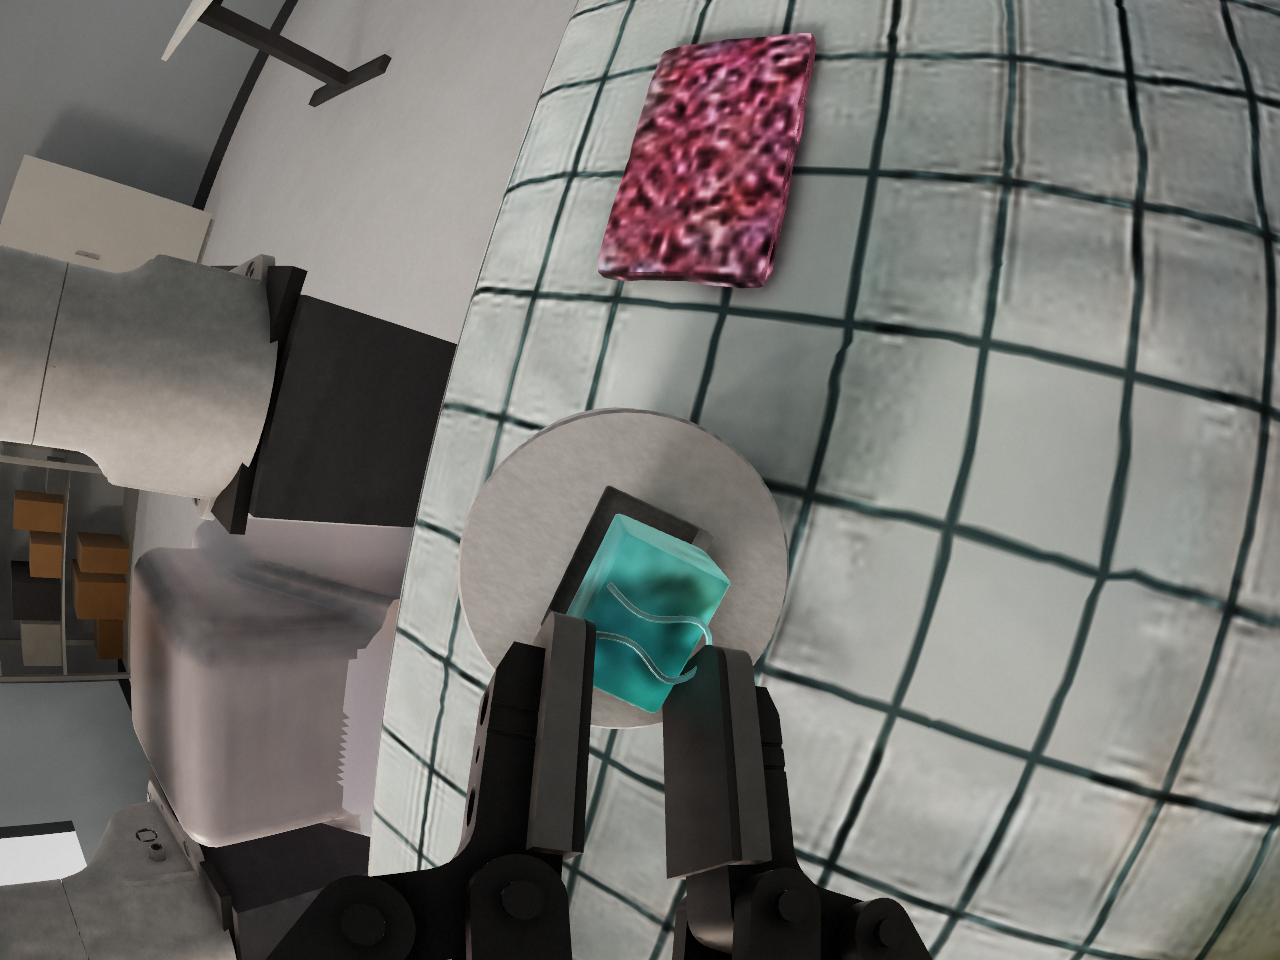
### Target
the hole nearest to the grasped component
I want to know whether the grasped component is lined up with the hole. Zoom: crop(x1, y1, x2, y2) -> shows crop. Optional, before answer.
crop(450, 350, 840, 740)
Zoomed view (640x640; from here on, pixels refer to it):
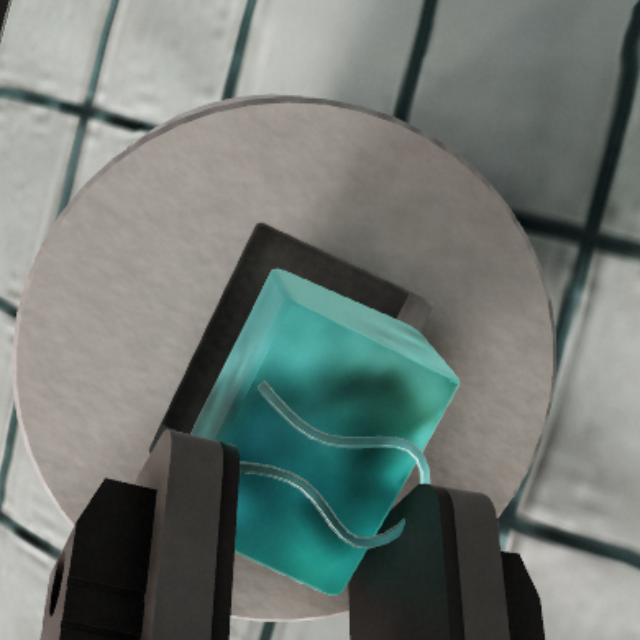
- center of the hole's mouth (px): [290, 379]
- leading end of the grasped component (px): [293, 398]
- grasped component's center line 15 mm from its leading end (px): [315, 452]
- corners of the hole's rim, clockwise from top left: [257, 220], [435, 303], [320, 525], [146, 453]
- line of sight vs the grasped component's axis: 24°
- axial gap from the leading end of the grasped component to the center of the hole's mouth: 1.8 mm
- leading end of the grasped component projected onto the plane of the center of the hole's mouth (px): [292, 393]
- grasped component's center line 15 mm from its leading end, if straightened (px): [305, 440]
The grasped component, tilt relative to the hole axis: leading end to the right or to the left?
left
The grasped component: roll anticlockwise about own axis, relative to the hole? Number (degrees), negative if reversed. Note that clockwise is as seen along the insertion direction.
0
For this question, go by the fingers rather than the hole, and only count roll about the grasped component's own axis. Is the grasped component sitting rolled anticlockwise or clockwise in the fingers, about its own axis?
clockwise
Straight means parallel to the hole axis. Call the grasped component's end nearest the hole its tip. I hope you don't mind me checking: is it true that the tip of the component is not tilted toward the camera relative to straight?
No
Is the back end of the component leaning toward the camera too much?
No
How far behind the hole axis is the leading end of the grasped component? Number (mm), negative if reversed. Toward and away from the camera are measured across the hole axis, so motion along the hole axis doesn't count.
+1.8
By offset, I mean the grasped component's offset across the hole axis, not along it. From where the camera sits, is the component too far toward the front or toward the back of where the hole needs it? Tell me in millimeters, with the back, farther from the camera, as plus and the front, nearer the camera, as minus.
+1.8 mm
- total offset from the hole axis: 1.8 mm
